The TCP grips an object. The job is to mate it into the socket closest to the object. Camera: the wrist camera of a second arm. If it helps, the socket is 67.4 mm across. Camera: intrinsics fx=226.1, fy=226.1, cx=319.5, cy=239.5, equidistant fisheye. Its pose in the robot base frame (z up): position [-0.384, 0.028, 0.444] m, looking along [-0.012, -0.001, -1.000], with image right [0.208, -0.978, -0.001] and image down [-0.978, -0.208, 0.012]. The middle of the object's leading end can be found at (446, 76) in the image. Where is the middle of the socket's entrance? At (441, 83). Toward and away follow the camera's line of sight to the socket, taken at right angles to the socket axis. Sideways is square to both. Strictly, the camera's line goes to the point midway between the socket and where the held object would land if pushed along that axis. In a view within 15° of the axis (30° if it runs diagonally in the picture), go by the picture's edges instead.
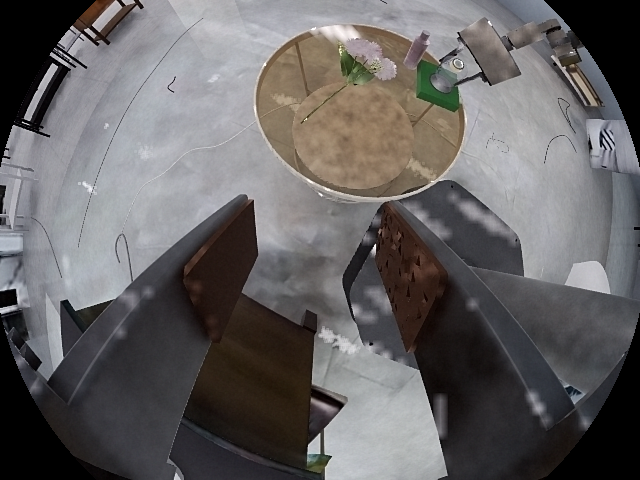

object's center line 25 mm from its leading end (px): (449, 73)
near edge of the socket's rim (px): (436, 88)
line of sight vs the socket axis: 49.6°
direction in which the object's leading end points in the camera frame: [0.20, -0.34, 0.92]
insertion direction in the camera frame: [0.00, -0.01, 1.00]
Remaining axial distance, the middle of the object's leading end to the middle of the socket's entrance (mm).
Unclear from this far: roughly 0 to 67 mm. A closer look would help.
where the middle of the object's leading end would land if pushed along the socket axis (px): (441, 83)
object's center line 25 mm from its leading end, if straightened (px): (450, 71)
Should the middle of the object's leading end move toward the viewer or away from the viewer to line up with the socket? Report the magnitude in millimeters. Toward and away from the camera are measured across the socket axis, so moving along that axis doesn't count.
Hard to tell from this view: probably between 11.0 mm toward and 10.0 mm away. I'd look again from closer, or from another side.
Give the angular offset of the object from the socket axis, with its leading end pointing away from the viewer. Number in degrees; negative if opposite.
22.4
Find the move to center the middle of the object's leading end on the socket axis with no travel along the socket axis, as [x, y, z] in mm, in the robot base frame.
[0.5, -0.4, 0.0]
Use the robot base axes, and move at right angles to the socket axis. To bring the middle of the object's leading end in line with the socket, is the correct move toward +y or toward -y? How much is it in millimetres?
Unclear from this view: somewhere between 5.0 mm -y and 8.0 mm +y. I'd look again from closer, or from another side.
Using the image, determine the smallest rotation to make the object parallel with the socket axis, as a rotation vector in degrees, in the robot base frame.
[8, 21, 0]
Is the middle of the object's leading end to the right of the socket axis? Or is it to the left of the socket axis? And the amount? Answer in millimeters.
Can't tell exactly from this view: probably between 2.0 mm left and 10.0 mm right. I'd look again from closer, or from another side.
